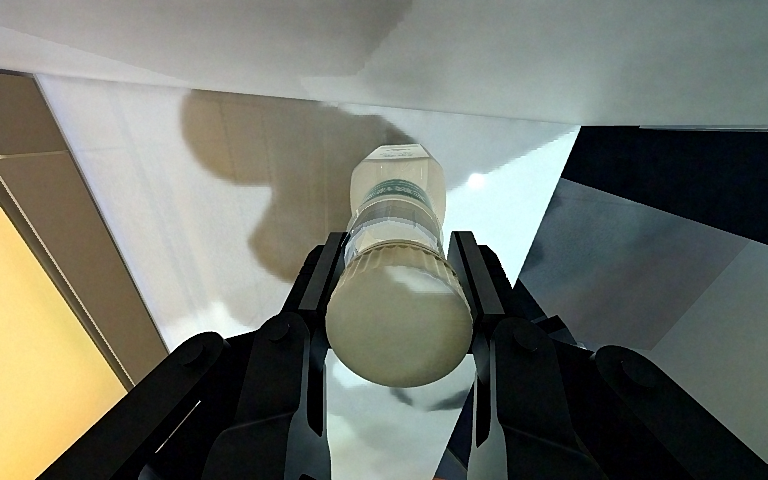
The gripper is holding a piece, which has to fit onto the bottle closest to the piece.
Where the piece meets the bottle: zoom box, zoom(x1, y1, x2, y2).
zoom(270, 170, 500, 400)
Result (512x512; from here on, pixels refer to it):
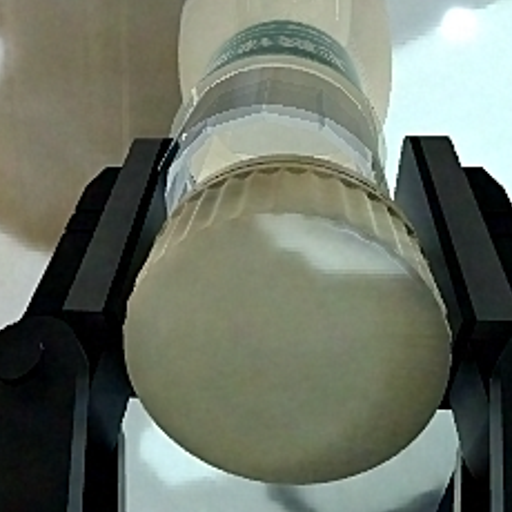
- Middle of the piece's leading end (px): (287, 280)
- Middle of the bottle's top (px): (270, 214)
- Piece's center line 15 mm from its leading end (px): (284, 342)
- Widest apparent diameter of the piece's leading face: 267 px
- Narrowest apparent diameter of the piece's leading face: 233 px
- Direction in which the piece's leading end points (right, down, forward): [0.09, -0.30, 0.95]
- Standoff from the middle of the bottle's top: 8 mm
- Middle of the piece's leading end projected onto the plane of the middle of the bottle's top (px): (288, 250)
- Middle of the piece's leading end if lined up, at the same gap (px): (267, 242)
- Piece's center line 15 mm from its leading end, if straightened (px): (284, 356)

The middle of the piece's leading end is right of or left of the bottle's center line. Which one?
Right

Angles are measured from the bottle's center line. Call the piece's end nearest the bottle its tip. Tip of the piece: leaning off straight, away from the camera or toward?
Away

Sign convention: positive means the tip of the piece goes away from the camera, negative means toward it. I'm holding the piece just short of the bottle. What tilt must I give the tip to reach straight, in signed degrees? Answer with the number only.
-9

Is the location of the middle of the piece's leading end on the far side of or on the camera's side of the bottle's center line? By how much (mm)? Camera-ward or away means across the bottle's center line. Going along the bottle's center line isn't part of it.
Far side, 7 mm

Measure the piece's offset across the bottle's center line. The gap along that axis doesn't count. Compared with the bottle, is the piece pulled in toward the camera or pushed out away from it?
Pushed out

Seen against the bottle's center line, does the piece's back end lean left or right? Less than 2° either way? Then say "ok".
ok

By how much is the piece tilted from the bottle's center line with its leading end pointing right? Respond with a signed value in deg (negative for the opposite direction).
+1
